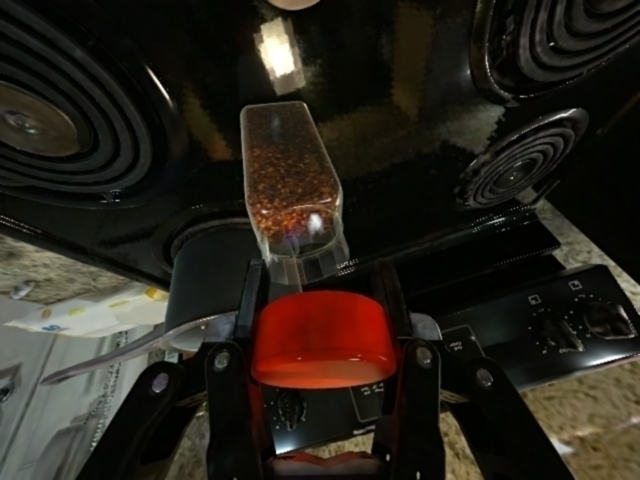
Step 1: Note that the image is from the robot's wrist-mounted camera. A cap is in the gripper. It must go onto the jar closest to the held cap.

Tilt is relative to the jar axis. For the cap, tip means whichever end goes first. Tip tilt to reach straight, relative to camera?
9.7° toward the camera.

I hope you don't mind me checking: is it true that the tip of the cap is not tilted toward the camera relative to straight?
Yes

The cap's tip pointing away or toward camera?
away

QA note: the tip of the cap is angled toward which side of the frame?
Right

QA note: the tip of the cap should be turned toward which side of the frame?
Left

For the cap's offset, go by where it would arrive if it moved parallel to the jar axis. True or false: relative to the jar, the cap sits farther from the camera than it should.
False

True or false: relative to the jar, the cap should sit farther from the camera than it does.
True

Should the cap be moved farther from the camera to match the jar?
Yes
